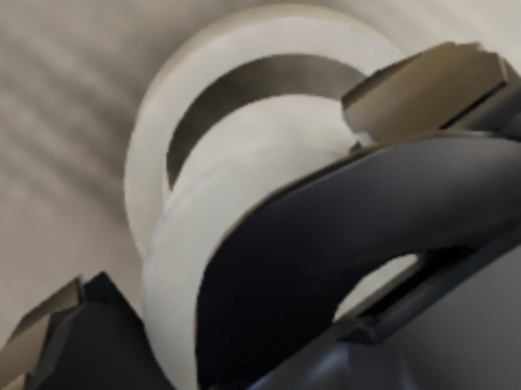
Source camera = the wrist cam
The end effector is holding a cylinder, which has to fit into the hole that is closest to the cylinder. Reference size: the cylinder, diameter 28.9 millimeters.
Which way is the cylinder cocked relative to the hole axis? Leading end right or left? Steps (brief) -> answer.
Leading end at [296, 218]
10 mm back along its center line: [294, 240]
If it were straight, that would be at [302, 241]
The difference has a component of 7.1 px left
At about 9.15 px/mm, that's 7.1 / 9.15 = 0.8 mm
Its back end leans asin(0.8 / 10) = 5° that way, so its leading end points right
Answer: Right
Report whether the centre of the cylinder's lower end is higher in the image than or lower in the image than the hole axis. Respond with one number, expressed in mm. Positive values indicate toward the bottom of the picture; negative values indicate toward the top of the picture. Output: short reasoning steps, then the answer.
Leading end at [296, 218], hole at [293, 183]
Gap along the axis ≈ 10.2 mm
Pushed straight in, it lands at [291, 196]
Its miss has a component of 13.7 px toward the bottom of the picture
Scale that way ≈ 8.06 px/mm
Offset = 13.7 / 8.06 = 1.7 mm
Answer: +1.7
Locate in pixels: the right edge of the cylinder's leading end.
[420, 216]
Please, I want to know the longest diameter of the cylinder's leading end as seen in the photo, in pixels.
250
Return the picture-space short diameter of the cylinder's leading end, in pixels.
245
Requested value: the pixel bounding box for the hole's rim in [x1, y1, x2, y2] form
[162, 54, 421, 311]
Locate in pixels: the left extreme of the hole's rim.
[161, 187]
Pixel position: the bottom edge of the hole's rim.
[294, 312]
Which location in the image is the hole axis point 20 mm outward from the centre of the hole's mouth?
[304, 225]
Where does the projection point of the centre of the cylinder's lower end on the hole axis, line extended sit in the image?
[298, 203]
